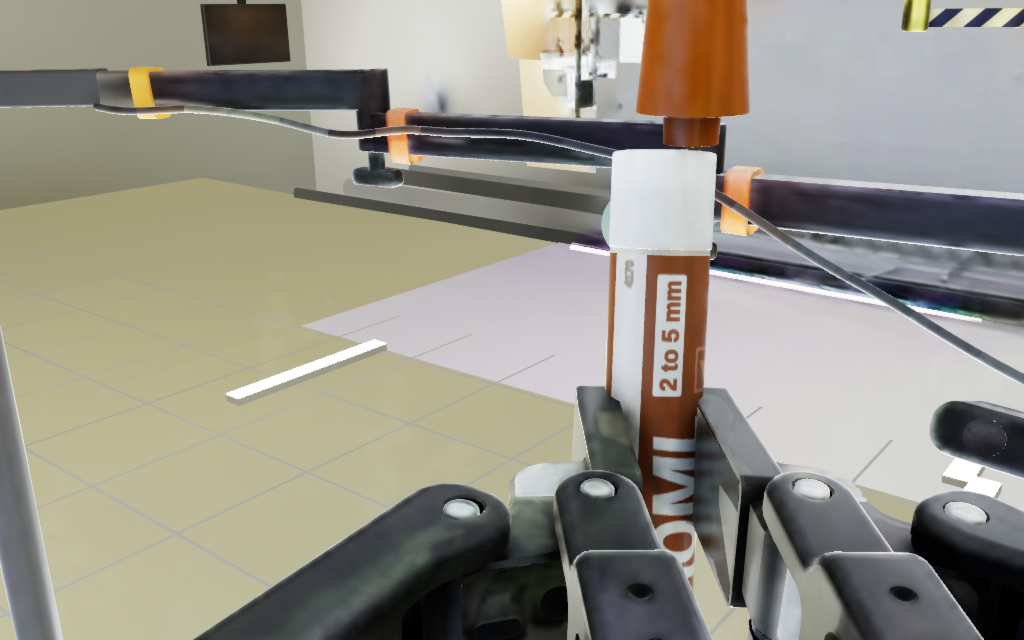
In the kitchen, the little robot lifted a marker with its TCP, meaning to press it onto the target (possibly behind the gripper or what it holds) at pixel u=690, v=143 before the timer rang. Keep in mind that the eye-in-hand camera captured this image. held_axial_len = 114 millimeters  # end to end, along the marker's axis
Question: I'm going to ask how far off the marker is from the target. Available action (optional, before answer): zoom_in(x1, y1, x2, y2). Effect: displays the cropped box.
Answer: zoom_in(530, 90, 800, 360)
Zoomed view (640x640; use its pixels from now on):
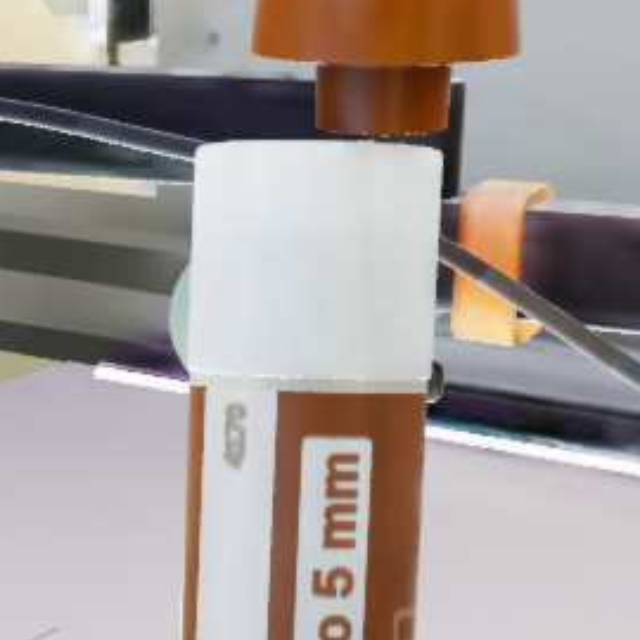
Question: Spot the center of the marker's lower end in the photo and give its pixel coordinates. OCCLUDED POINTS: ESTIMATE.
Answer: (318, 149)
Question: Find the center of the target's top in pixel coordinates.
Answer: (381, 127)
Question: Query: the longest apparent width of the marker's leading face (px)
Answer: 246
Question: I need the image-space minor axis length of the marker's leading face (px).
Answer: 18
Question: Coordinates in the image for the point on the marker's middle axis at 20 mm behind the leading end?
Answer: (306, 422)
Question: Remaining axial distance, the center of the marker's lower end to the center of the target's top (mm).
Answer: 2.1 mm
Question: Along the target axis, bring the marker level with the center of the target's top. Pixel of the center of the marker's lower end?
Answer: (319, 120)
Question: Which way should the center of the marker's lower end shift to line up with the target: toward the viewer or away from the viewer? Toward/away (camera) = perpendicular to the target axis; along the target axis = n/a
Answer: toward
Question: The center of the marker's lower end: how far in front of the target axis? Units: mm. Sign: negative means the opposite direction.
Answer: -3.6
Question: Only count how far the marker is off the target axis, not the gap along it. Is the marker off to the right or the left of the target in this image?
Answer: The left
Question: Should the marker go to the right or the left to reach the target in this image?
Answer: The right
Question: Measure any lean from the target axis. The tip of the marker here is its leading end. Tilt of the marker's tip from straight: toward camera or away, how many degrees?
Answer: Away, 12°
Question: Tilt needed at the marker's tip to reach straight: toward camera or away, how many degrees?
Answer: Toward, 12°
